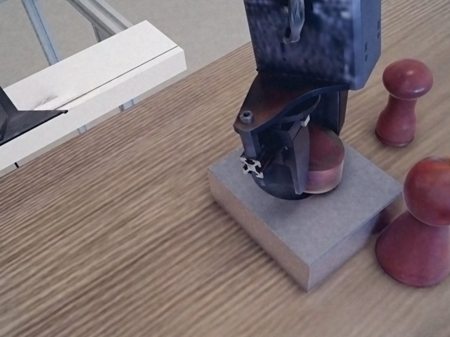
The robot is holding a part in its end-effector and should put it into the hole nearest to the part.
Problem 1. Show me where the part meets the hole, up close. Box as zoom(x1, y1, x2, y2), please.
zoom(230, 80, 410, 260)
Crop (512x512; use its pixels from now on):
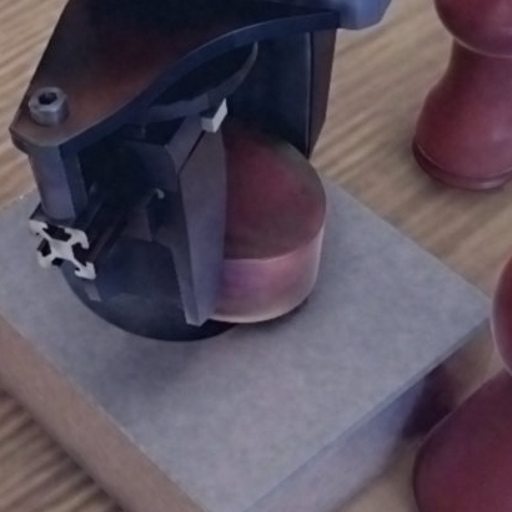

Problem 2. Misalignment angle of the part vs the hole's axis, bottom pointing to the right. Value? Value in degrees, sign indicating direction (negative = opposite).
0

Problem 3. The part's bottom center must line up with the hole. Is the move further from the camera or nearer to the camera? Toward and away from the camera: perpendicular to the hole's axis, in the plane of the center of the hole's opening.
Nearer

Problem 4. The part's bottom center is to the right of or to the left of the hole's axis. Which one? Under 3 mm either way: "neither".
Right

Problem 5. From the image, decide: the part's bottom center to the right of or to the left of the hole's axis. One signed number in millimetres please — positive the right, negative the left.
11.6

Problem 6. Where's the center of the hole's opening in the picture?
[157, 257]

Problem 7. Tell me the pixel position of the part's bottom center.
[218, 247]

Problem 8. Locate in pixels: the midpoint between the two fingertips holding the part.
[212, 220]

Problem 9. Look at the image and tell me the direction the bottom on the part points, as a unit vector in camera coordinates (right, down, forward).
[0.07, 0.65, 0.75]

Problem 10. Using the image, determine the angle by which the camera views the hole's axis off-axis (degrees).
39 degrees

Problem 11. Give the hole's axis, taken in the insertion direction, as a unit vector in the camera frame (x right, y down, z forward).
[0.08, 0.64, 0.77]

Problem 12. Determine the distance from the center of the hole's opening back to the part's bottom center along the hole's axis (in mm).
1.7 mm

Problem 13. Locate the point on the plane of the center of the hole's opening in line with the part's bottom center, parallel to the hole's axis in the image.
[218, 253]
